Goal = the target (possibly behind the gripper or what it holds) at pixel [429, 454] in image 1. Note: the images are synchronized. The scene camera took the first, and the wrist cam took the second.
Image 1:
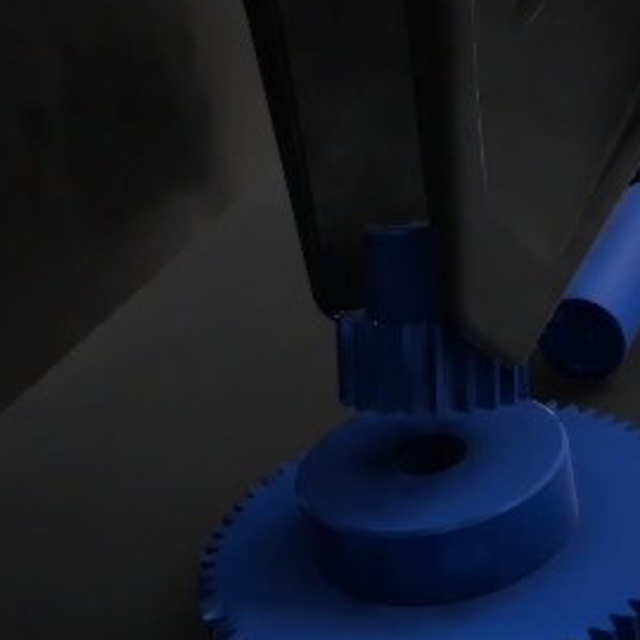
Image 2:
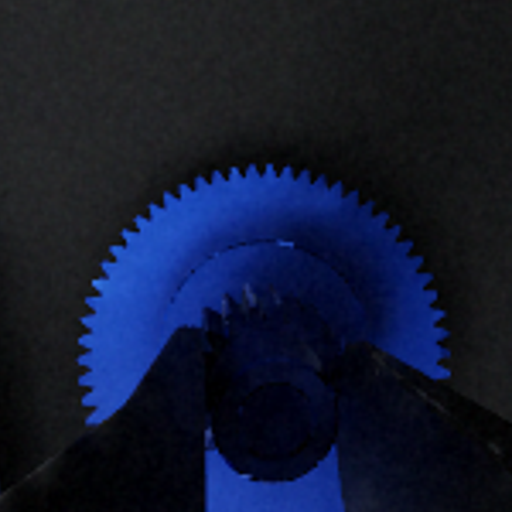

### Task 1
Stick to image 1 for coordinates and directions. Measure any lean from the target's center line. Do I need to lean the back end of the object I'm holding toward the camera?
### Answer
Yes.
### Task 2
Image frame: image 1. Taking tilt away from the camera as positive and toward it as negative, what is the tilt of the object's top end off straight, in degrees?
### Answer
+17°
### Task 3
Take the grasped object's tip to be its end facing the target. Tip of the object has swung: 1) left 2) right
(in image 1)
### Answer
1
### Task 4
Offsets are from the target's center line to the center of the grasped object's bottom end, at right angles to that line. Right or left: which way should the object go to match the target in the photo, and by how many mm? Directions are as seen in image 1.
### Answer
Left, 1.9 mm
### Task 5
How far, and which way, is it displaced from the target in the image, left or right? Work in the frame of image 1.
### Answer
1.9 mm right
